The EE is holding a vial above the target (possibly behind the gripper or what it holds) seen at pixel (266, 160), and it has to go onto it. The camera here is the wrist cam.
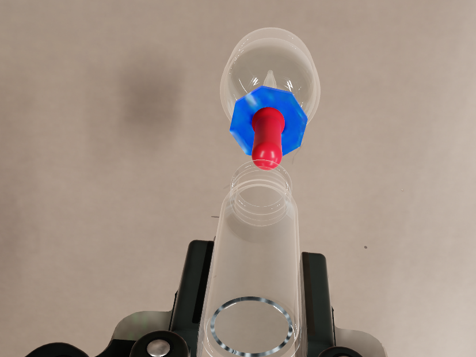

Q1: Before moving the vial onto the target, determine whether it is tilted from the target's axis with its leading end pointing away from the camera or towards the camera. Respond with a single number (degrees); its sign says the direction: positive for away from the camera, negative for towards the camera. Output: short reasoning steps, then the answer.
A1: If it were straight, the vial would be seen about 28° from end-on
It's seen about 32° from end-on
Its tail end leans 32 - 28 = 4° away from the camera, so its leading end points towards the camera
So: -4

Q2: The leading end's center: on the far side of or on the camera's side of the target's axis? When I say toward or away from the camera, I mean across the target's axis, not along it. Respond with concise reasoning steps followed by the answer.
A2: Leading end at (261, 185), target at (266, 160)
Gap along the axis ≈ 15.9 mm
Pushed straight on, it lands at (262, 166)
Its miss has a component of 6.3 px away from the camera
Scale that way ≈ 2.22 px/mm
Offset = 6.3 / 2.22 = 2.8 mm
So: Far side
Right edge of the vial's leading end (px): (292, 186)
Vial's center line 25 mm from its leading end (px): (258, 224)
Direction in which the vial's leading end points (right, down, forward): [0.01, -0.47, 0.88]
